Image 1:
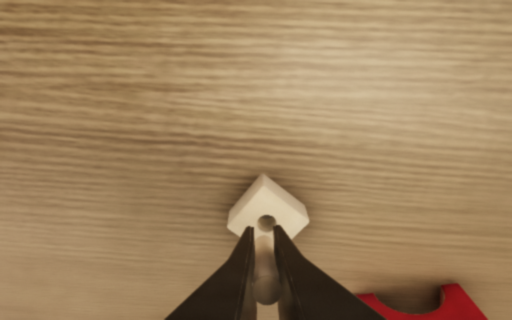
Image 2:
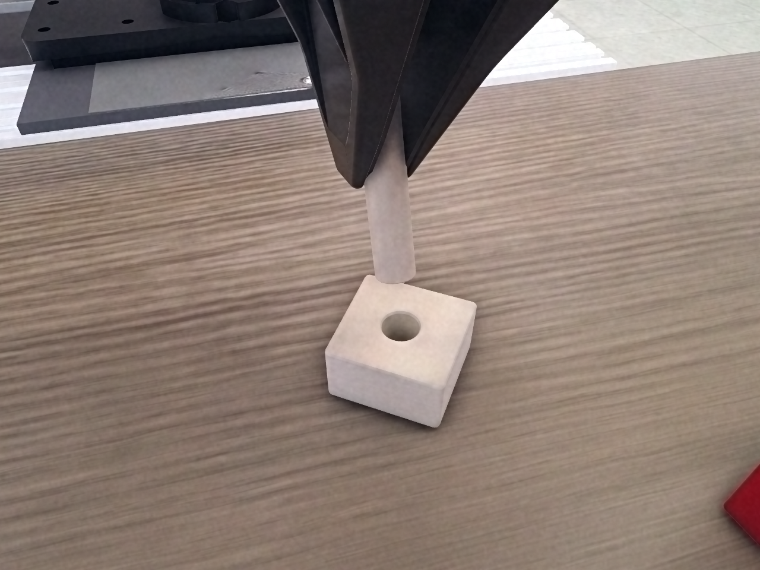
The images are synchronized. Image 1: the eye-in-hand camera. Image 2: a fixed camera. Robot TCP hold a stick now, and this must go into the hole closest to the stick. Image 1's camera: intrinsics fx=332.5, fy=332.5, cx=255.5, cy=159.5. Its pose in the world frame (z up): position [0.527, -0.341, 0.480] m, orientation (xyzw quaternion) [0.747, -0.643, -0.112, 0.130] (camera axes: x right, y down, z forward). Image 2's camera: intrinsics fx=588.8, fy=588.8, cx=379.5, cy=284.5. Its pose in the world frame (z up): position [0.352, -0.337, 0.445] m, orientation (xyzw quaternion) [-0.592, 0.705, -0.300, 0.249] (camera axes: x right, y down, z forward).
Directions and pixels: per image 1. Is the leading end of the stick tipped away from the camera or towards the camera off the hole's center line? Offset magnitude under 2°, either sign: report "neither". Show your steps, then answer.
Leading end at (263, 245)
30 mm back along its center line: (265, 268)
If it were straight, that would be at (265, 294)
The difference has a component of 22.5 px towards the camera
At about 2.33 px/mm, that's 22.5 / 2.33 = 9.7 mm
Its rear end leans asin(9.7 / 30) = 19° that way, so its leading end points away from the camera
So: Away

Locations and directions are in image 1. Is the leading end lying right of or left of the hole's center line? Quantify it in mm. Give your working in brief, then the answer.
Leading end at (263, 245), hole at (266, 224)
Gap along the axis ≈ 17.2 mm
Pushed straight in, it lands at (263, 224)
Its miss has a component of 3.8 px left
Scale that way ≈ 2.05 px/mm
Offset = 3.8 / 2.05 = 1.9 mm
So: Left, 1.9 mm

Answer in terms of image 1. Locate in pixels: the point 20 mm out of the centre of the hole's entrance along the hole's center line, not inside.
(268, 248)

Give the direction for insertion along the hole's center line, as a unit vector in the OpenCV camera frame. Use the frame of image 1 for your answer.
[0.00, -0.34, 0.94]

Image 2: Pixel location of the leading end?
(395, 275)

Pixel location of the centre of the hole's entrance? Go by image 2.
(400, 324)

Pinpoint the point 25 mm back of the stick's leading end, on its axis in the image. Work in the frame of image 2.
(384, 164)

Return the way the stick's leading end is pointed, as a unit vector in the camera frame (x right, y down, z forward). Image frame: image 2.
[0.10, 0.89, 0.44]

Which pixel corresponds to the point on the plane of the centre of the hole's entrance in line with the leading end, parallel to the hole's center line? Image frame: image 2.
(394, 327)

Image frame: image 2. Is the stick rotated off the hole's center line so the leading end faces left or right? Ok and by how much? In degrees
Right, 7°

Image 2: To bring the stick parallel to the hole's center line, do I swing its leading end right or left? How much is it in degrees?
Left, 7°
